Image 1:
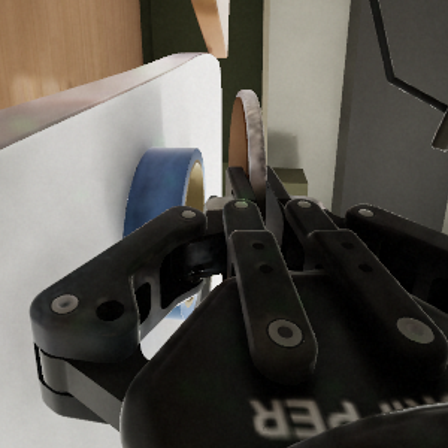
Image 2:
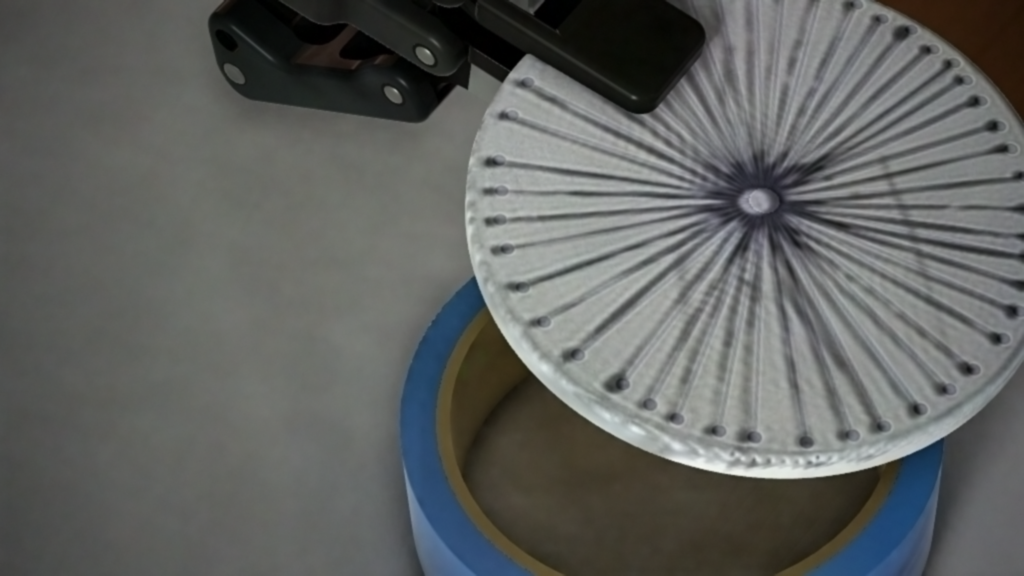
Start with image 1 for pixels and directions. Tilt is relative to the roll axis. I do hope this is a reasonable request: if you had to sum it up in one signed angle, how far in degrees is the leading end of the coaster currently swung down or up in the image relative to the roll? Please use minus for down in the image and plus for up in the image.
-2°
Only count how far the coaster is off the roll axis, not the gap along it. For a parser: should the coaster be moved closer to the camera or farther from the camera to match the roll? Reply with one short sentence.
It should be moved farther from the camera.
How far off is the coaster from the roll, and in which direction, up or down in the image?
25.1 mm up
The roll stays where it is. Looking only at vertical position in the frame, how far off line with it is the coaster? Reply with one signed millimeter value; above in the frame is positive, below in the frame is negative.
+25.1 mm
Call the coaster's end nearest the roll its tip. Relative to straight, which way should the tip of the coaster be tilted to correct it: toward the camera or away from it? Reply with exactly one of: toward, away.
away
